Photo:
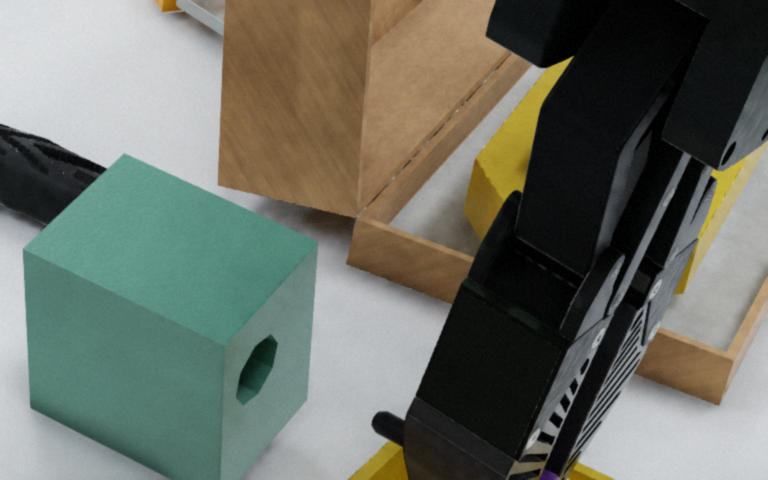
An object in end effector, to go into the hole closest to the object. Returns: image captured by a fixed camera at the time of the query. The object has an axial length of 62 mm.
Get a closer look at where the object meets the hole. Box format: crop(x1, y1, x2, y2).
crop(190, 250, 420, 480)
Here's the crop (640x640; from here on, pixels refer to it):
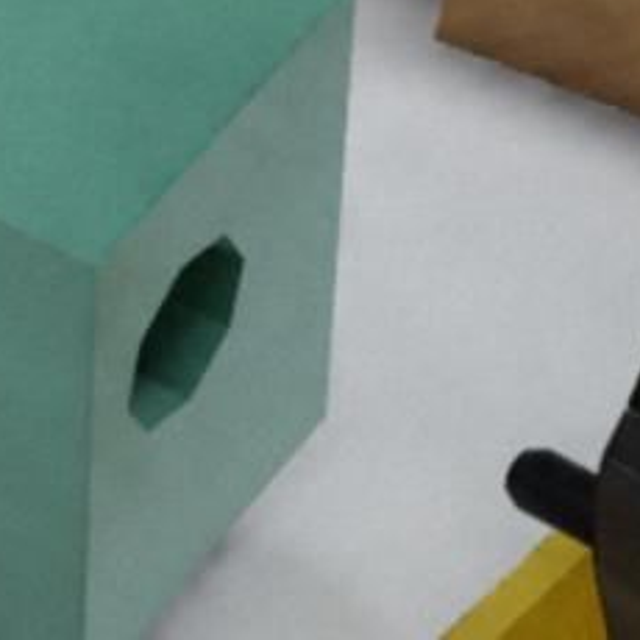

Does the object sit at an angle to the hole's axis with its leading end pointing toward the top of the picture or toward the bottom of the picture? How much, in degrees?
Up, 2 degrees

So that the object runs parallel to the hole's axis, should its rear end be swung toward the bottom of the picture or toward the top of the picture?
Up

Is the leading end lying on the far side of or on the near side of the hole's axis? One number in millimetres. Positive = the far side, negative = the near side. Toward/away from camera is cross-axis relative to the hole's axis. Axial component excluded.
+1.7

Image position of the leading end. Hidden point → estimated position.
[515, 469]

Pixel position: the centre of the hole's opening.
[186, 333]

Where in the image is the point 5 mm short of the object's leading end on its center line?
[563, 495]

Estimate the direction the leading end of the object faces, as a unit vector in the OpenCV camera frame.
[-0.83, -0.42, 0.36]

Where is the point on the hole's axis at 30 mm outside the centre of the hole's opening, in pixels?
[480, 475]

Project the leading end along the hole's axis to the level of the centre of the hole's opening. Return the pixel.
[200, 318]

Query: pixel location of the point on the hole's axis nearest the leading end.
[501, 485]
